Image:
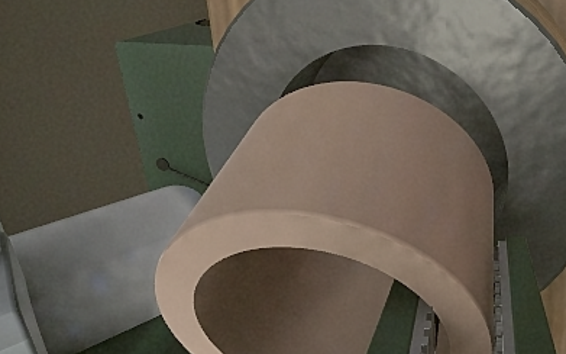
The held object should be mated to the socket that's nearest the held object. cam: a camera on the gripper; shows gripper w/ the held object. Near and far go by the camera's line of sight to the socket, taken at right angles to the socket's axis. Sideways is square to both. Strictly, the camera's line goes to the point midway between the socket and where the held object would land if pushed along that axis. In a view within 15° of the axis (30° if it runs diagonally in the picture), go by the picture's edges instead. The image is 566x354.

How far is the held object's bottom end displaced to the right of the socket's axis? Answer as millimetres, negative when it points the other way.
0
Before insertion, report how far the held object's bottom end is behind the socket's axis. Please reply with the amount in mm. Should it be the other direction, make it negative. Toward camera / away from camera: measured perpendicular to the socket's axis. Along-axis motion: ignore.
4
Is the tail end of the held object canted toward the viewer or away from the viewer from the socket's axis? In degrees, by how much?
8.1 degrees away
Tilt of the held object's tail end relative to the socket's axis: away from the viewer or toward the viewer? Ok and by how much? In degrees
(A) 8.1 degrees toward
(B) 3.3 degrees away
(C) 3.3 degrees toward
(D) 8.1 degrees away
D
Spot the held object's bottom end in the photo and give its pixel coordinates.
(365, 190)
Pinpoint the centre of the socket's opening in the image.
(381, 168)
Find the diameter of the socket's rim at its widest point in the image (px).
250
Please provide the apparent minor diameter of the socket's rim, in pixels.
215
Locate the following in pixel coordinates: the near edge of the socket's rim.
(449, 69)
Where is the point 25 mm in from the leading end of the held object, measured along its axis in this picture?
(346, 252)
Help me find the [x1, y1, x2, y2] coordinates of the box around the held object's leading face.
[244, 80, 492, 273]
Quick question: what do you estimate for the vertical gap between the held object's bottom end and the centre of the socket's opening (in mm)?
10
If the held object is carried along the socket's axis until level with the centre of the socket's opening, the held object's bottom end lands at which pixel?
(375, 175)
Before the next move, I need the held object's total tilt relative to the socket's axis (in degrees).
14.4
